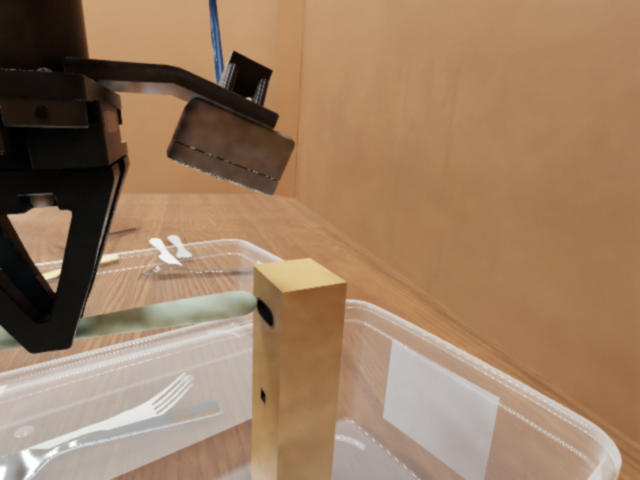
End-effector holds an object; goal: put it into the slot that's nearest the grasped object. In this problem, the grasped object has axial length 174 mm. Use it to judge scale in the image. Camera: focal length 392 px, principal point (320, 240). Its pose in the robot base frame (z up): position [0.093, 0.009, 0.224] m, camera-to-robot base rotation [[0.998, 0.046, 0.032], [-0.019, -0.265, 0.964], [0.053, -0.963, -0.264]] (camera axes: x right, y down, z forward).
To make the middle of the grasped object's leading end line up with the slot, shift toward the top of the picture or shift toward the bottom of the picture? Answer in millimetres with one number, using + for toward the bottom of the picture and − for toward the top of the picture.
+7
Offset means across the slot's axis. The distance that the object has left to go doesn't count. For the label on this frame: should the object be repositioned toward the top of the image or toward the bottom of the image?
Bottom
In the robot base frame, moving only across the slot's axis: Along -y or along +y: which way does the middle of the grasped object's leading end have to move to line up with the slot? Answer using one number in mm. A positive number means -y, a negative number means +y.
+5
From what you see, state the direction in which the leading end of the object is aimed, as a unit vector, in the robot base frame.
[0.88, 0.47, -0.01]
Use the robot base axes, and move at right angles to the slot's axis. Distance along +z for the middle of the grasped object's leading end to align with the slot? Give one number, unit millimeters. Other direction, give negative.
-5
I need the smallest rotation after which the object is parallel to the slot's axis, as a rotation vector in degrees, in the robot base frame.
[0, 0, 0]
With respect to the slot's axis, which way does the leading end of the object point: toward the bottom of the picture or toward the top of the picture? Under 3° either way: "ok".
ok
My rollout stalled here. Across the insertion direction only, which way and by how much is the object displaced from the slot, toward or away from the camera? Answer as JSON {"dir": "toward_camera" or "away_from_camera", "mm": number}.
{"dir": "away_from_camera", "mm": 3}
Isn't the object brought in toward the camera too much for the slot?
No
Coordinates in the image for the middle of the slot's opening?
(264, 312)
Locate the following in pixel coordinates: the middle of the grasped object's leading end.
(255, 300)
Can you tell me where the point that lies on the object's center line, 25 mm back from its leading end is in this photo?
(208, 307)
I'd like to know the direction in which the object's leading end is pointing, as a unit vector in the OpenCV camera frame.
[0.87, -0.08, 0.49]
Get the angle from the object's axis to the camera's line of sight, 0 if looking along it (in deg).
71°
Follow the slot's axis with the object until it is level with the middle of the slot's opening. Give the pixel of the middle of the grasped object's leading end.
(261, 299)
